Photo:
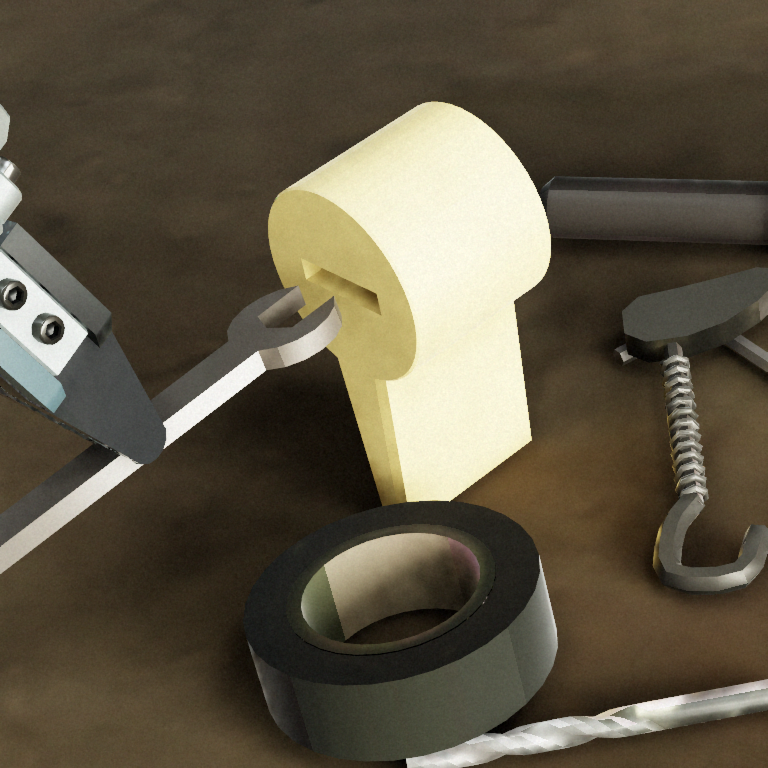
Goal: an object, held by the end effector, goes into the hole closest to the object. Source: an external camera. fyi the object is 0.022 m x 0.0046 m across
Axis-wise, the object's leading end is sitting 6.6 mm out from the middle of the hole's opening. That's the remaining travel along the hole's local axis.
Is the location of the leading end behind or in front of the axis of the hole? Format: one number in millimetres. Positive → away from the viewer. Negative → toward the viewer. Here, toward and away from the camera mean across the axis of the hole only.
-2.1
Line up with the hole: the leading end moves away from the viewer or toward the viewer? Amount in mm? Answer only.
away, 2.1 mm
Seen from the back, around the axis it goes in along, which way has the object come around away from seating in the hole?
Counterclockwise
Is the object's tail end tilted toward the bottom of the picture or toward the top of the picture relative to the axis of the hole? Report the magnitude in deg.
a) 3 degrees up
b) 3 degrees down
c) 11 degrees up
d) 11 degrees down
b
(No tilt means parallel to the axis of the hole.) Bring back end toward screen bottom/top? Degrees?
Toward screen top, 3°
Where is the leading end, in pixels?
(319, 300)
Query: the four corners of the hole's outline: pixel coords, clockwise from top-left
(300, 258), (376, 293), (381, 315), (306, 279)
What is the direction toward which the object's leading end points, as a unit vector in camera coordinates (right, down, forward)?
[0.70, -0.56, 0.45]
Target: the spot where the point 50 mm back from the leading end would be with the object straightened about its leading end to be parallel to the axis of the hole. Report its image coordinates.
(120, 433)
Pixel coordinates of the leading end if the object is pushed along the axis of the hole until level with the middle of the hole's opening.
(344, 283)
